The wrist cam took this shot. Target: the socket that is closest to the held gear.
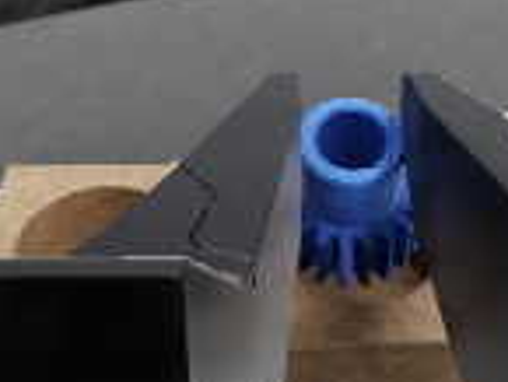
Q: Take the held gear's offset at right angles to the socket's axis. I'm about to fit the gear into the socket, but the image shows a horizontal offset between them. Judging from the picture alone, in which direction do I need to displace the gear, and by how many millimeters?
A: Right, 1.9 mm.
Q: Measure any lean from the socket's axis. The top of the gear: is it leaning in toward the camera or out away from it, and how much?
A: In toward the camera, 15 degrees
